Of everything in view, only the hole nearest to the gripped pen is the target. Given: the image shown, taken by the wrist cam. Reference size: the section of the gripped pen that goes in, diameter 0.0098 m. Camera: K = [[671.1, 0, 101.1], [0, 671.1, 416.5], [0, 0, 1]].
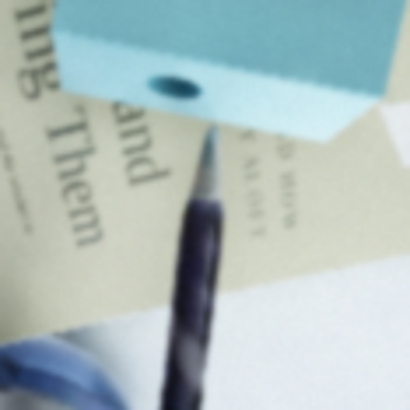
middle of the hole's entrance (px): [173, 87]
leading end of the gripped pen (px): [213, 123]
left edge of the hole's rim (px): [144, 82]
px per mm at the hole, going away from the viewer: 1.8
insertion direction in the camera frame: [0.18, -0.97, -0.15]
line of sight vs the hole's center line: 72°
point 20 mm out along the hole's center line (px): [153, 191]
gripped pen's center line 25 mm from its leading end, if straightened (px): [189, 244]
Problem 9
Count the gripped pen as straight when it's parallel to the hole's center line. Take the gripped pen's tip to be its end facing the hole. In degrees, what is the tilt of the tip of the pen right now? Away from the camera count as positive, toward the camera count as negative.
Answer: -14°
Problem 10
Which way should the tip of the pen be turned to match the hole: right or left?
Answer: Right
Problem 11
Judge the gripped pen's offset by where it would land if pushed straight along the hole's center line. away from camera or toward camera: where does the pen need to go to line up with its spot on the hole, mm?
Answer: toward camera, 8.1 mm
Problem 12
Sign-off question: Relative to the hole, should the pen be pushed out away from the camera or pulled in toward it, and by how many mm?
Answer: In toward the camera, 8.1 mm
